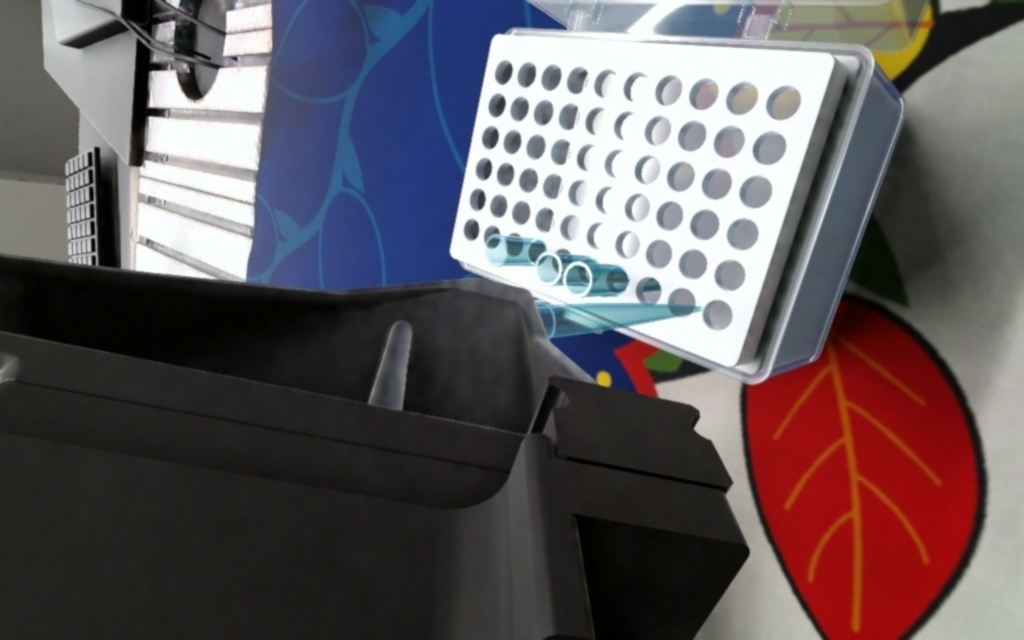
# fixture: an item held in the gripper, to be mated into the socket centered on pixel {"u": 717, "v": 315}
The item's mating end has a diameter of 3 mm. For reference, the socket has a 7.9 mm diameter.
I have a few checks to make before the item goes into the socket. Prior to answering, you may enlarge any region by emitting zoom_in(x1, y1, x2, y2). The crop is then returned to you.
zoom_in(600, 240, 740, 380)
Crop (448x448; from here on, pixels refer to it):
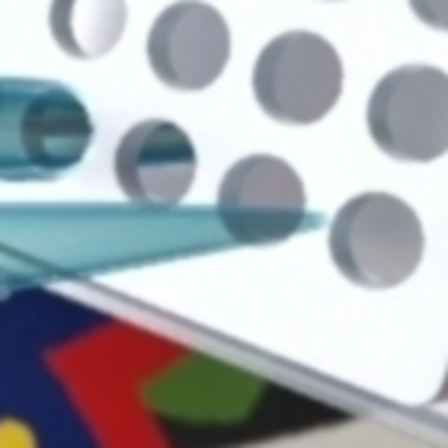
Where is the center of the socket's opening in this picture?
x=375, y=240
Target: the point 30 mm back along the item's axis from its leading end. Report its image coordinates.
x=56, y=241
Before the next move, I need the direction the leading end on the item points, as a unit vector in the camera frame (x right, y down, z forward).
[0.81, -0.06, 0.58]
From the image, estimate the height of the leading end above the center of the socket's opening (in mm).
2.6 mm
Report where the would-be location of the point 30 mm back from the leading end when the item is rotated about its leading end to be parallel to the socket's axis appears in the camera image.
x=128, y=229
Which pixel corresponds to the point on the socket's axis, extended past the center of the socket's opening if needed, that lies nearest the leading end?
x=362, y=241
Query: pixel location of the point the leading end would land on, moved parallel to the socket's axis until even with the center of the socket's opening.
x=336, y=218
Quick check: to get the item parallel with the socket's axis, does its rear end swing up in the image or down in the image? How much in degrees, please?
Up, 1.1°
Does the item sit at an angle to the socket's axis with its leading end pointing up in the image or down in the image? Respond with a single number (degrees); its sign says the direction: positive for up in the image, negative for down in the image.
1.1
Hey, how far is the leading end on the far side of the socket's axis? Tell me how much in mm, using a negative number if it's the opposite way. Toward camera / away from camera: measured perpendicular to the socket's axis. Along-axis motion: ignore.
3.3
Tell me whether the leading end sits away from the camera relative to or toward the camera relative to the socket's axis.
Away
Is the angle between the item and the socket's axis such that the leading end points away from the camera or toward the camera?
Toward
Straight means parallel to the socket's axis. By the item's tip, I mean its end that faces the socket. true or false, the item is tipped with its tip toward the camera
true
